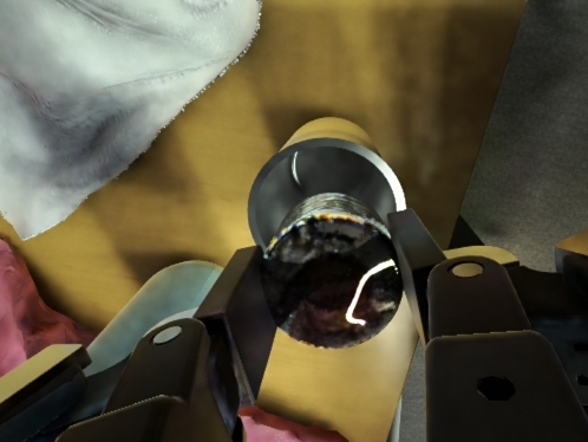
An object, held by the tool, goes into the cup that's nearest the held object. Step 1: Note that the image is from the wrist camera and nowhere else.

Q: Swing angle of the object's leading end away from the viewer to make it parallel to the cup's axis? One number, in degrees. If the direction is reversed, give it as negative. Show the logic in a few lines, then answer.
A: If it were straight, the object would be seen about 26° from end-on
It's seen about 19° from end-on
Its back end leans 26 - 19 = 7° toward the viewer, so its leading end points away from the viewer
Final answer: -7
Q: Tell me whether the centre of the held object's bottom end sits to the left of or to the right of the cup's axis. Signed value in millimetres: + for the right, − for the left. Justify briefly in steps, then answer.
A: Leading end at (332, 248), cup at (326, 216)
Gap along the axis ≈ 16.9 mm
Pushed straight in, it lands at (333, 228)
Its miss has a component of 7.5 px to the right
Scale that way ≈ 2.72 px/mm
Offset = 7.5 / 2.72 = 2.8 mm
Final answer: 2.8
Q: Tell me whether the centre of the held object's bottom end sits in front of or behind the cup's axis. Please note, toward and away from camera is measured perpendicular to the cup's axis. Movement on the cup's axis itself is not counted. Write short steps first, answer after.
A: Leading end at (332, 248), cup at (326, 216)
Gap along the axis ≈ 16.9 mm
Pushed straight in, it lands at (333, 228)
Its miss has a component of 11.8 px away from the viewer
Scale that way ≈ 2.53 px/mm
Offset = 11.8 / 2.53 = 4.7 mm
Final answer: behind
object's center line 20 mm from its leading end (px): (332, 272)
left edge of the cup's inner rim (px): (255, 212)
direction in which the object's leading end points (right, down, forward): [0.00, -0.25, 0.97]
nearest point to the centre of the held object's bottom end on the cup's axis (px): (324, 235)
